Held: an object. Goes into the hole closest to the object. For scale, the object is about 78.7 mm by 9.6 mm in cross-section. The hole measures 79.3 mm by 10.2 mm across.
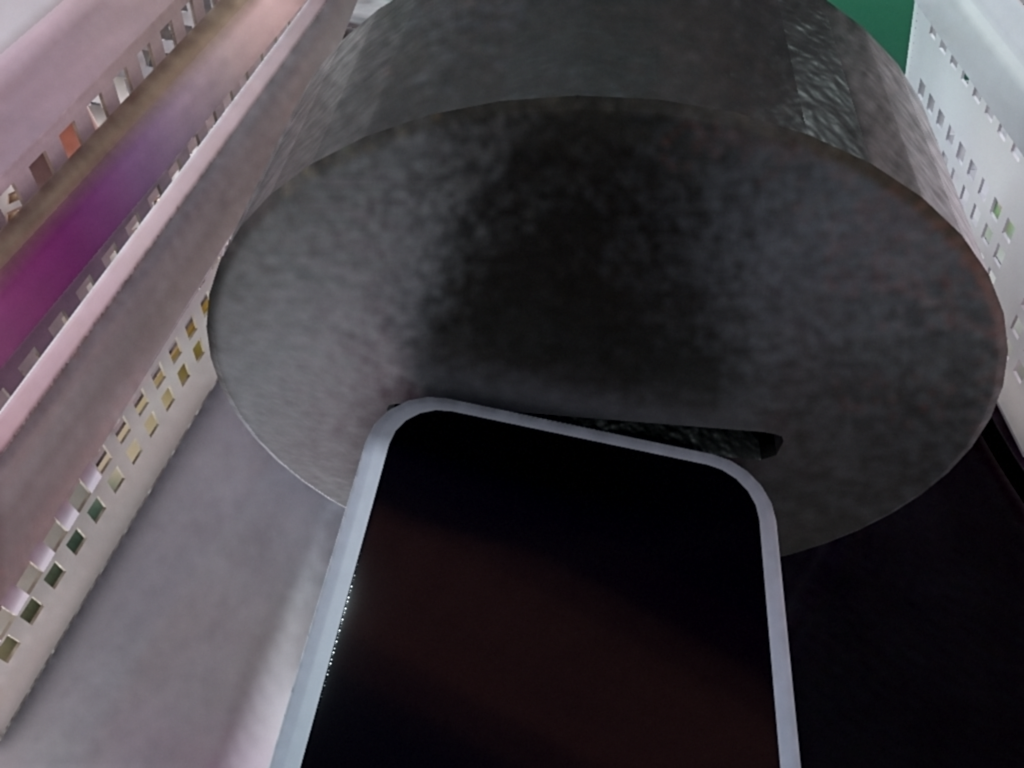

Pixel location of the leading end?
(577, 433)
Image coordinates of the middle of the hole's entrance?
(580, 431)
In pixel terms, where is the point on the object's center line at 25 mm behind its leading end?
(566, 549)
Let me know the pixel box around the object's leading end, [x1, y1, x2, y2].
[417, 391, 734, 472]
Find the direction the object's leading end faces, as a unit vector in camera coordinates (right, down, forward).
[0.13, -0.79, 0.61]
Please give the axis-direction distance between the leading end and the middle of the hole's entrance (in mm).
1.9
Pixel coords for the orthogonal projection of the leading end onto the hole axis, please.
(579, 439)
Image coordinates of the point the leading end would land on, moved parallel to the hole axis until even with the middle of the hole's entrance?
(577, 425)
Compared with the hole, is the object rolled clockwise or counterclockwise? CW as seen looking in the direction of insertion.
clockwise
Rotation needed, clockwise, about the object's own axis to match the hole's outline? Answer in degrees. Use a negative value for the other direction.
-11
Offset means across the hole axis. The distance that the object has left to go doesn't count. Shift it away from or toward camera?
Away
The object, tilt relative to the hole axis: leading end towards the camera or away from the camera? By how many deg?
1° away
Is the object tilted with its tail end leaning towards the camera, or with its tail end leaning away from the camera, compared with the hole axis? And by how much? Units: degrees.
1° towards
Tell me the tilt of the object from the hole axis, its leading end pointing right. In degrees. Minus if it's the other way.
1
